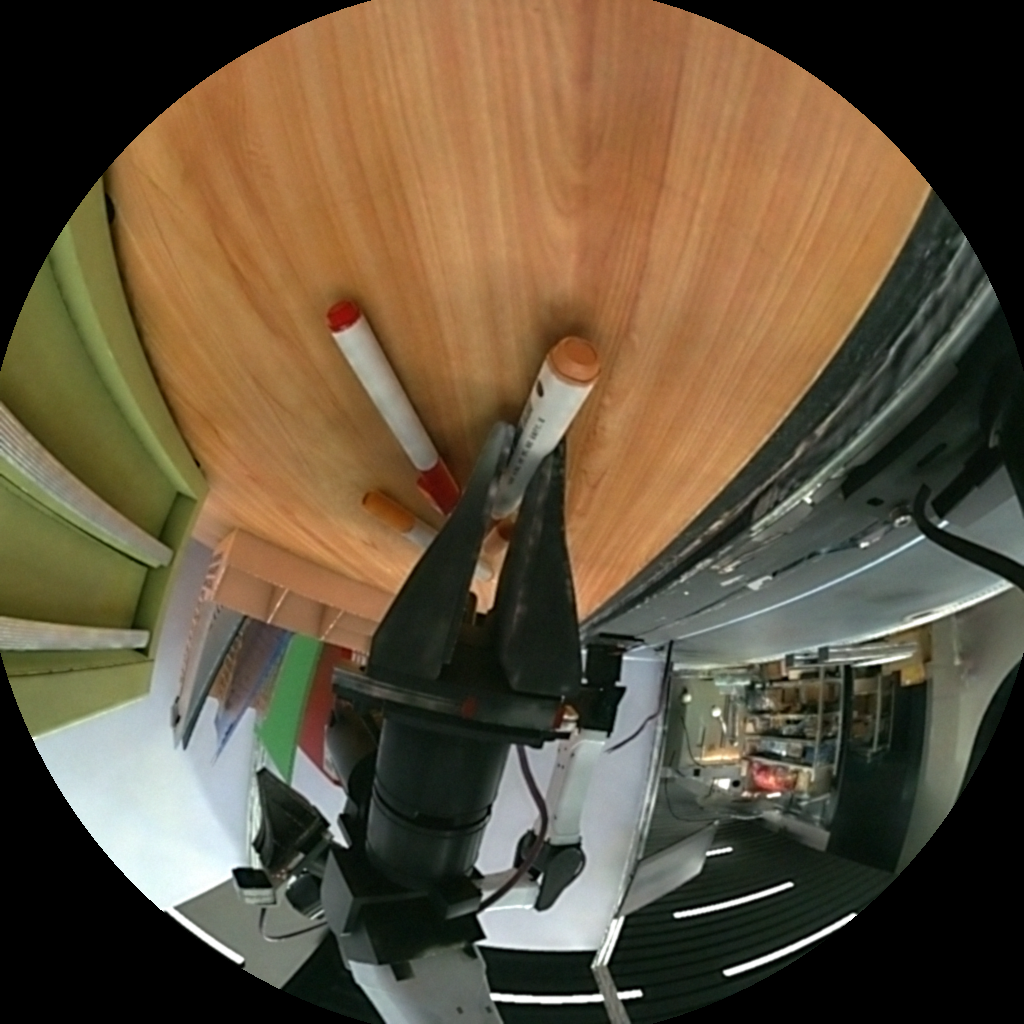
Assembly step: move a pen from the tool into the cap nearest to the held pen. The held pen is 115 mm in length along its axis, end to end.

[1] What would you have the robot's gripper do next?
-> Tilt the pen's tail end 7° right and 3° up in the image, pivoting on its leading end. Move the pen 10 mm right and 2 mm down in the image. Then push it straight in.

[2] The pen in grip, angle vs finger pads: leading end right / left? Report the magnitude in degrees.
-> 0°

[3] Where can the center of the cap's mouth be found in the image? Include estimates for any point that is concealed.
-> (507,530)

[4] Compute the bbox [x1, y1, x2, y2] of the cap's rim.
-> [497, 520, 517, 540]

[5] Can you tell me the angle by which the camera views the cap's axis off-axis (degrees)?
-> 26°

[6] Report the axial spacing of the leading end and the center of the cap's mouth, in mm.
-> 8 mm

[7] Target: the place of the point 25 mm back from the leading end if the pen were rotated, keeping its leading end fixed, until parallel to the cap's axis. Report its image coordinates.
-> (510,498)

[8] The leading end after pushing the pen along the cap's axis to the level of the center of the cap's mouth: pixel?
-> (490,524)
